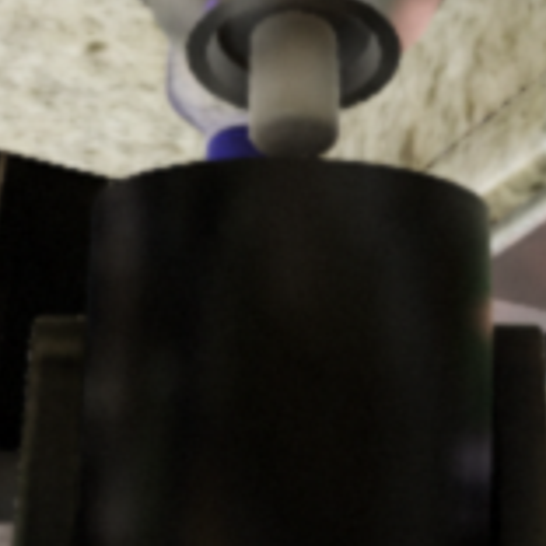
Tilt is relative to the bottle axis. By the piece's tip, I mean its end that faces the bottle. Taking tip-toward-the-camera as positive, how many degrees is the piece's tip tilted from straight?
14 degrees
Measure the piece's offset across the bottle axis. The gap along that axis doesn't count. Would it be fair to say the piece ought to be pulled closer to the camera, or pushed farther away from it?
pulled
